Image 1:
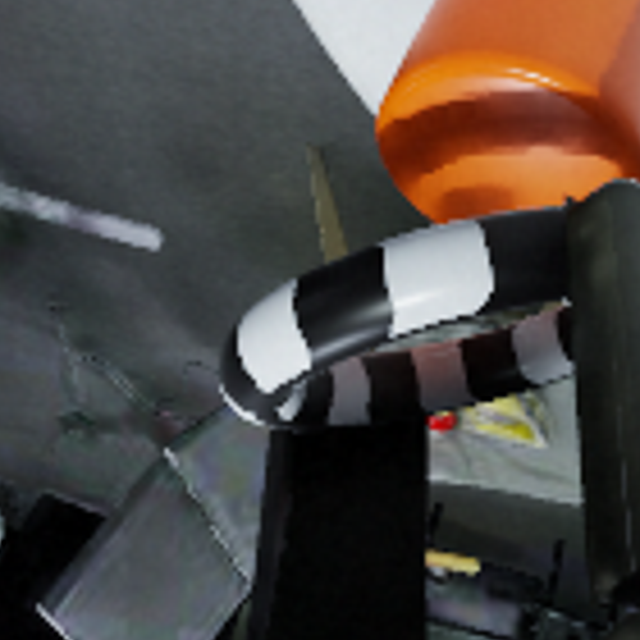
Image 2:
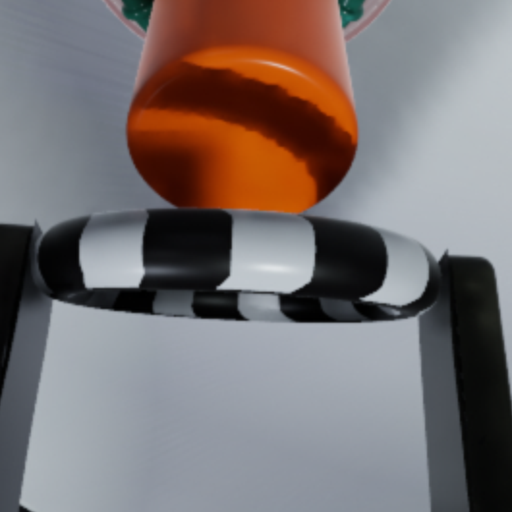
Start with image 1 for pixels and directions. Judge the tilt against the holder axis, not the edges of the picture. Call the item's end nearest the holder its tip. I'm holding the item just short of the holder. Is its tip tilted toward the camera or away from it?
Toward the camera.
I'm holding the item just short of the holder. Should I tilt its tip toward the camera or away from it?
Away from the camera.
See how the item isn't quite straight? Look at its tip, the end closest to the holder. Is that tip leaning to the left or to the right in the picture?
Left
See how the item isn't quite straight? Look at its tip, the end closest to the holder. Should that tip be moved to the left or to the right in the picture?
Right
